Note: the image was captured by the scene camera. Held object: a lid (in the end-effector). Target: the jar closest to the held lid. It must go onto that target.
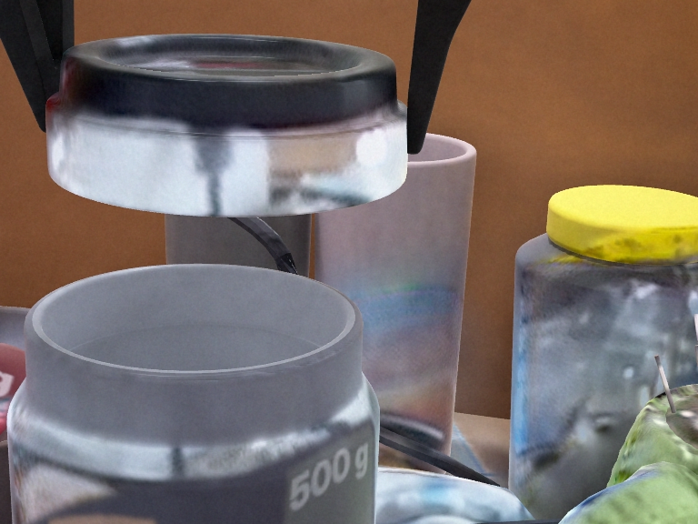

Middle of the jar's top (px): [196, 311]
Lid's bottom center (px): [229, 170]
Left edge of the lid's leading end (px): [49, 168]
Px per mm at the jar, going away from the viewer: 1.4
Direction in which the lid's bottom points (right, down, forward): [-0.04, 0.95, 0.30]
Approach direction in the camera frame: [-0.03, 0.95, 0.30]
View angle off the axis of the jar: 70°
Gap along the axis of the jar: 33.3 mm
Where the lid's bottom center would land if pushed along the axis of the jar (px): [229, 301]
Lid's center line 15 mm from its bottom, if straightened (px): [229, 108]
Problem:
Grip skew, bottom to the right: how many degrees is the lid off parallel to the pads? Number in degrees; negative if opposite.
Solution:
0
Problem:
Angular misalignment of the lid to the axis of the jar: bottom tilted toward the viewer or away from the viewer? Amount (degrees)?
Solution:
0°
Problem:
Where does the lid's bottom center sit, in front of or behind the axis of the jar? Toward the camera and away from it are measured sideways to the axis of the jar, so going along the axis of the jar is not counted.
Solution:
Behind
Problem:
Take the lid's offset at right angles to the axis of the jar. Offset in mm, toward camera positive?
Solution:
-7.3 mm
